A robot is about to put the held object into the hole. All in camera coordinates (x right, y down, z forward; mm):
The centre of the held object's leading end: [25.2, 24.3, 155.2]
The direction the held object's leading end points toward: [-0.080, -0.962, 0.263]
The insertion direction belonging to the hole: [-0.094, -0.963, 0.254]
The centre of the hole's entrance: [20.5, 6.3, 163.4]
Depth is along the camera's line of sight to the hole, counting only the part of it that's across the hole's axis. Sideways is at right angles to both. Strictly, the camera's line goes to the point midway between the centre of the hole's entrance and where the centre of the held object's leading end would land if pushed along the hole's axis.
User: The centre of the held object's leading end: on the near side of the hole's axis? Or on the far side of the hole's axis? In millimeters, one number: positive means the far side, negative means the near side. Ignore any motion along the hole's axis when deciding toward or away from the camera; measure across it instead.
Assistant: -3
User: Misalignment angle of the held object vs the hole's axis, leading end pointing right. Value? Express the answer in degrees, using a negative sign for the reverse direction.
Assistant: 1
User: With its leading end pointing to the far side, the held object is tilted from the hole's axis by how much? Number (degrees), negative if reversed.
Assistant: 1
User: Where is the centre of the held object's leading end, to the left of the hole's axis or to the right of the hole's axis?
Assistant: right
